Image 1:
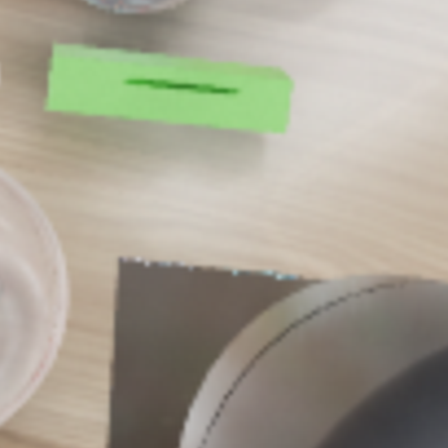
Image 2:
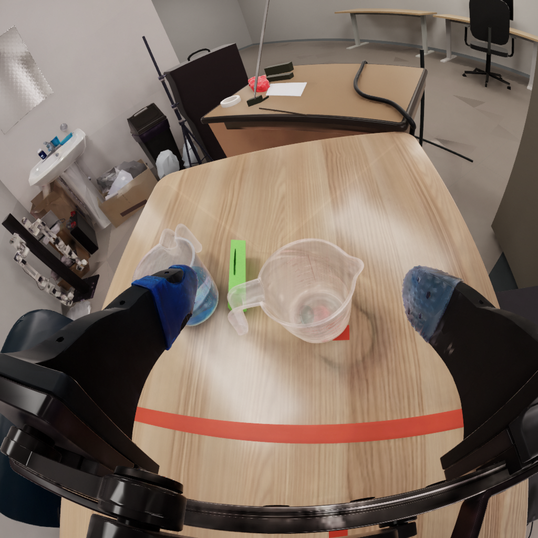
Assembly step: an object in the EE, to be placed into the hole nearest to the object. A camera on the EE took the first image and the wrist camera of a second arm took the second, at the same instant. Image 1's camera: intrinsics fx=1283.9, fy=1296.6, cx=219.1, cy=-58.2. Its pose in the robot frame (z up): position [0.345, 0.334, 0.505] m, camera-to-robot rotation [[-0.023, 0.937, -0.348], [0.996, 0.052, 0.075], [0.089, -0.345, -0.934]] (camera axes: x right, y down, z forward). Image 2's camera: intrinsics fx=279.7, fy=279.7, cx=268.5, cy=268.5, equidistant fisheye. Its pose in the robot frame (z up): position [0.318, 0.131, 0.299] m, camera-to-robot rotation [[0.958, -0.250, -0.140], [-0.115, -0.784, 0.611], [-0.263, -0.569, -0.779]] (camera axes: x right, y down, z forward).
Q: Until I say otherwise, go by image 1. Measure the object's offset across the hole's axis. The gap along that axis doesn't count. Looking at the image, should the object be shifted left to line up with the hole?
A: No

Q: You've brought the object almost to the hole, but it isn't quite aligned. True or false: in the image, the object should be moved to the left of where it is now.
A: False
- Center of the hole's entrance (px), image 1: [185, 86]
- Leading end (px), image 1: [223, 269]
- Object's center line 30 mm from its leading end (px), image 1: [237, 318]
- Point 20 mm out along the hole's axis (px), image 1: [189, 96]
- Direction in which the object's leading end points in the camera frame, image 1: [-0.09, -0.05, 0.99]
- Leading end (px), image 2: [254, 92]
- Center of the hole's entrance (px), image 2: [234, 261]
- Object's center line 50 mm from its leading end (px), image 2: [262, 33]
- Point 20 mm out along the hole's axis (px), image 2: [235, 250]
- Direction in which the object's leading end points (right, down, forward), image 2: [-0.13, 0.63, 0.76]
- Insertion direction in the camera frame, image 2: [-0.14, 0.65, 0.75]
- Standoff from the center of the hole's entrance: 0.2106 m
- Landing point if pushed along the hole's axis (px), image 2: [236, 266]
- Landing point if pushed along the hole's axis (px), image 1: [160, 89]
